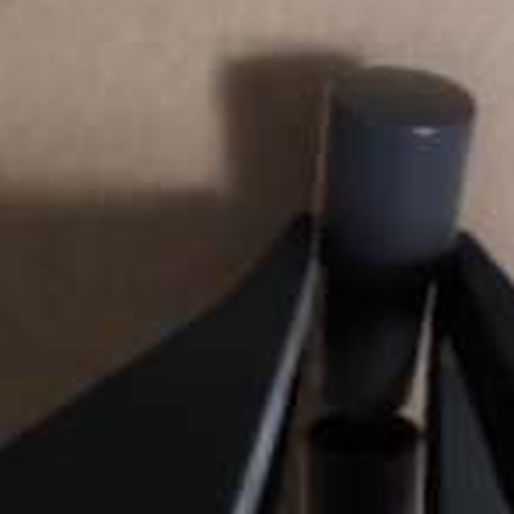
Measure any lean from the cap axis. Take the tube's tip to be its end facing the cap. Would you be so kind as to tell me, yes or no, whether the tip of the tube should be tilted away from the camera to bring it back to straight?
No
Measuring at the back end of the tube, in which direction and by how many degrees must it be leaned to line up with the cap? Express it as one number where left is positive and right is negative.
+6°
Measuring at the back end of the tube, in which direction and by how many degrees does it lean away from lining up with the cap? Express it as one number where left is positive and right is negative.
-6°
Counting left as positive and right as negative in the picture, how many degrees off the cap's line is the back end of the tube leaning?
-6°
